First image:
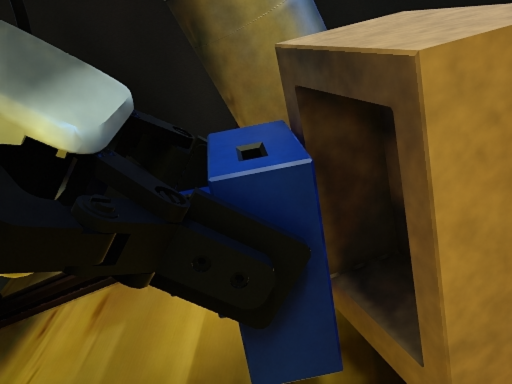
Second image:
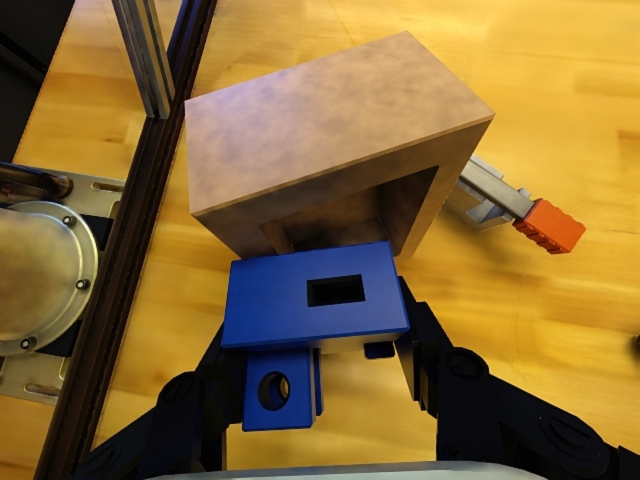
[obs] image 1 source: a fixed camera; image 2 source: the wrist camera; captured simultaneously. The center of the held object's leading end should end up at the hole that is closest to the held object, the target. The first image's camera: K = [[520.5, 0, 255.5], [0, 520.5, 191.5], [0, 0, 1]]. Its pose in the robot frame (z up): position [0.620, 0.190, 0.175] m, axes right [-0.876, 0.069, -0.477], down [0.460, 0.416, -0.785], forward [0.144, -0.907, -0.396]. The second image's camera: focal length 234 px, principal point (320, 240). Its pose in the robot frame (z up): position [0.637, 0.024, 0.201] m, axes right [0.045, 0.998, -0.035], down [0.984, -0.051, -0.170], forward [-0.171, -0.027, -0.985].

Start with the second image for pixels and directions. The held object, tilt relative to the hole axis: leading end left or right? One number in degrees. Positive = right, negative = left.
13
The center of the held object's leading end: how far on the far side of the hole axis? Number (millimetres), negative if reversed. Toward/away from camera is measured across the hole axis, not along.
11.7
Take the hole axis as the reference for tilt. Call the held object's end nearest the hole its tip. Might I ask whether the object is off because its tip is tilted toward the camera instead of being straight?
No
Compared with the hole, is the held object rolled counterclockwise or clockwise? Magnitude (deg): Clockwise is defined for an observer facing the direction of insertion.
1° counterclockwise
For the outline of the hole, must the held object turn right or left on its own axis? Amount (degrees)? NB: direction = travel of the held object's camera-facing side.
1° right
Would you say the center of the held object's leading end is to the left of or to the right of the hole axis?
left
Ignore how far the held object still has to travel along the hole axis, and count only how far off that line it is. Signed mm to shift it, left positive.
-20.6 mm
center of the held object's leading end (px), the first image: (311, 235)
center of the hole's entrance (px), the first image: (353, 214)
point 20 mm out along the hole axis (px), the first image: (299, 232)
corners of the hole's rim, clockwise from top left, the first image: (294, 84), (392, 107), (424, 369), (329, 277)
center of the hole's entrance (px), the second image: (350, 245)
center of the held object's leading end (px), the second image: (321, 282)
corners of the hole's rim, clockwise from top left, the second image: (256, 225), (440, 164), (399, 255), (303, 288)
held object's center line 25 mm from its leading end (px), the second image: (325, 332)
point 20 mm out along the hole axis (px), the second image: (366, 282)
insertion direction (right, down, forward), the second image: [-0.29, -0.84, 0.46]
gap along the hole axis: 9.1 mm
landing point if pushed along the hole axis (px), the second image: (316, 266)
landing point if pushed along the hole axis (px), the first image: (333, 228)
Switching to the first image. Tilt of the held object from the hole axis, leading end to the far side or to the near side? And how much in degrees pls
10° to the near side
